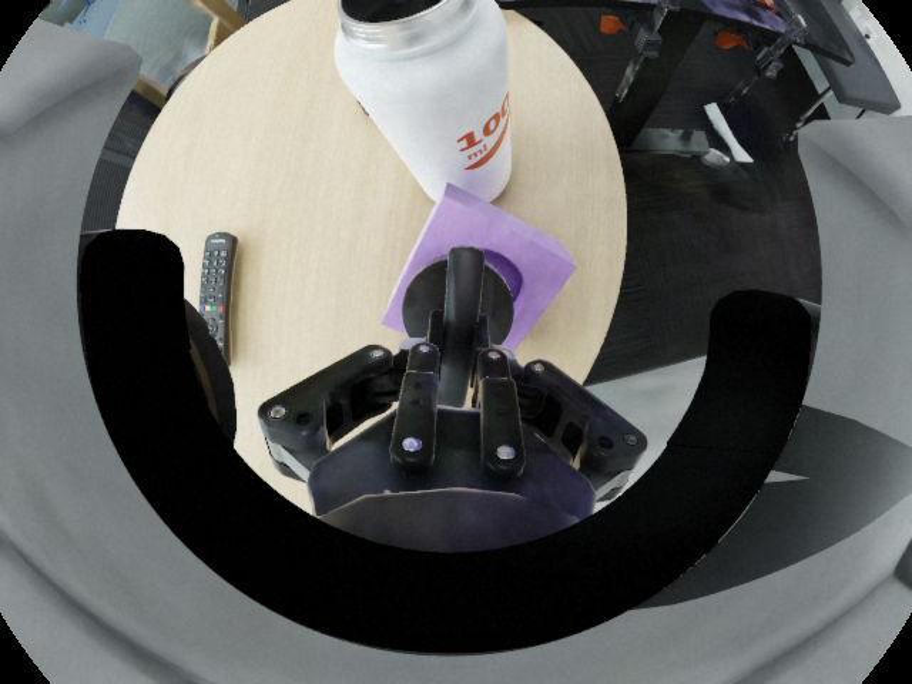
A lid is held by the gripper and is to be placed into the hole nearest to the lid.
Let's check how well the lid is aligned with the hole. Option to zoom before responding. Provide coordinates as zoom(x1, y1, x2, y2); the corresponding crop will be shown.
zoom(340, 160, 580, 400)
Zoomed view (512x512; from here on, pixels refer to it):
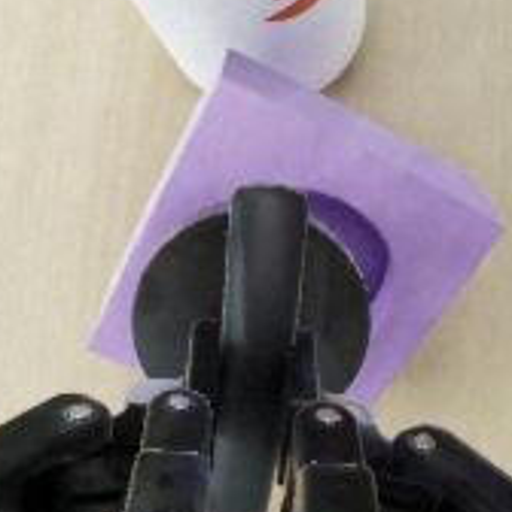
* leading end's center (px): (251, 306)
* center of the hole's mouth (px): (287, 288)
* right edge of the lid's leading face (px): (363, 306)
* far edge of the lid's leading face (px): (251, 407)
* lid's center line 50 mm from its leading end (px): (250, 369)
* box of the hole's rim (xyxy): [178, 188, 394, 376]
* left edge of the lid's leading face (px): (139, 306)
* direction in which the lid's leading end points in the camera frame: [0.01, -0.41, 0.91]
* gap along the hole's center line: 14 mm
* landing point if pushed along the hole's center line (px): (252, 284)
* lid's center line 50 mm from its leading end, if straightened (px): (246, 406)

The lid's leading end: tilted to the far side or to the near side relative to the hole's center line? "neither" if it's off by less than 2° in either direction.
far side

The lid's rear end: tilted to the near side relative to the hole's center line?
yes

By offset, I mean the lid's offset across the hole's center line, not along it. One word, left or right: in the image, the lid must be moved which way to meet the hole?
right

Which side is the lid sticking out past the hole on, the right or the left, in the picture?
left
